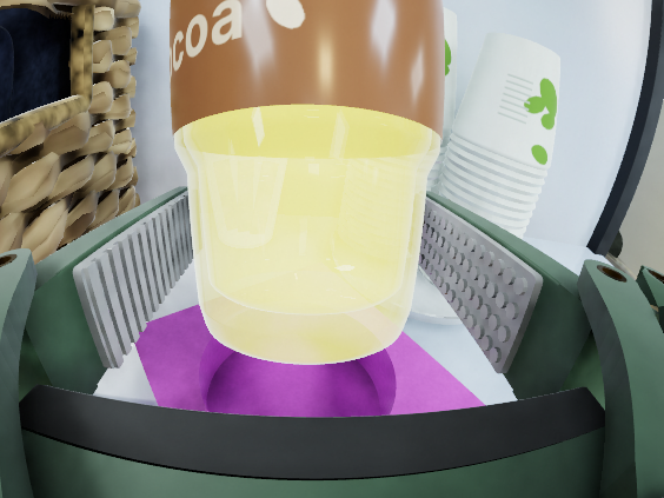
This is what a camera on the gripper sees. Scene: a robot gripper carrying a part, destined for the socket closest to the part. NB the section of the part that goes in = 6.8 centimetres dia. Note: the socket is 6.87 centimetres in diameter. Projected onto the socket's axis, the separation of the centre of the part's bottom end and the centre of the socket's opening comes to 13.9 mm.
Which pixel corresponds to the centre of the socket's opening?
[299, 368]
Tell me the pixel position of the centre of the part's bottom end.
[304, 324]
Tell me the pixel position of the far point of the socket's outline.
[309, 302]
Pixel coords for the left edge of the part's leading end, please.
[215, 319]
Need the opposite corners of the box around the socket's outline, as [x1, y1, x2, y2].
[199, 301, 396, 462]
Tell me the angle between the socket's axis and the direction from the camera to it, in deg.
37
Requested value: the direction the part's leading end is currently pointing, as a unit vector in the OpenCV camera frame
[-0.01, 0.97, 0.25]
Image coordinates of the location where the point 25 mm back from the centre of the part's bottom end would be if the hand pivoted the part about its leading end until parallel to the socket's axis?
[312, 261]
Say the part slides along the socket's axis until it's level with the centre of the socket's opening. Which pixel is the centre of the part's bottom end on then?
[300, 351]
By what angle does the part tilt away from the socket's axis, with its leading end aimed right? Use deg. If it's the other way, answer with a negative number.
6
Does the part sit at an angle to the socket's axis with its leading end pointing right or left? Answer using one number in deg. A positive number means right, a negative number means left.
6
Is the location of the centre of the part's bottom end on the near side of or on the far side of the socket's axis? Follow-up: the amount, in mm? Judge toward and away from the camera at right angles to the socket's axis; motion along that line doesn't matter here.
7.8 mm to the far side
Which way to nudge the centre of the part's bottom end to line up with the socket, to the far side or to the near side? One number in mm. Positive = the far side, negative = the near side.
-7.8
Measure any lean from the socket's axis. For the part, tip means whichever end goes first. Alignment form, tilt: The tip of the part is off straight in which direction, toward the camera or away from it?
The tip is off straight by 23° toward the camera.
